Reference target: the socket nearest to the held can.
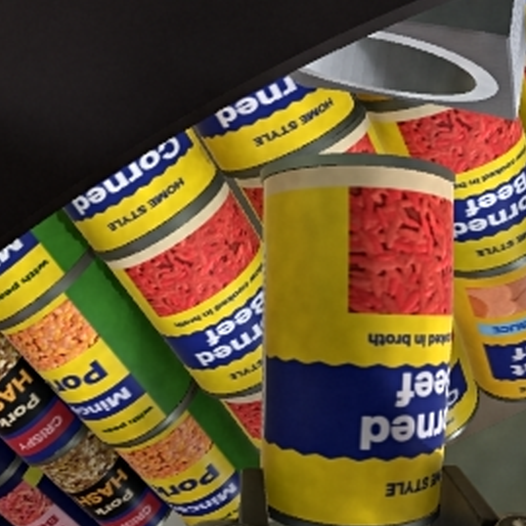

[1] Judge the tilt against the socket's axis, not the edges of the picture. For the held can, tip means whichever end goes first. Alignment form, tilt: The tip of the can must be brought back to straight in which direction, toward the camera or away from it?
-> The tip must be brought back 7° toward the camera.
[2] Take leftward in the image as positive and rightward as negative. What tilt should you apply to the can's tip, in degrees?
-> -11°
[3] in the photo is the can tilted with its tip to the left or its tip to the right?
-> left
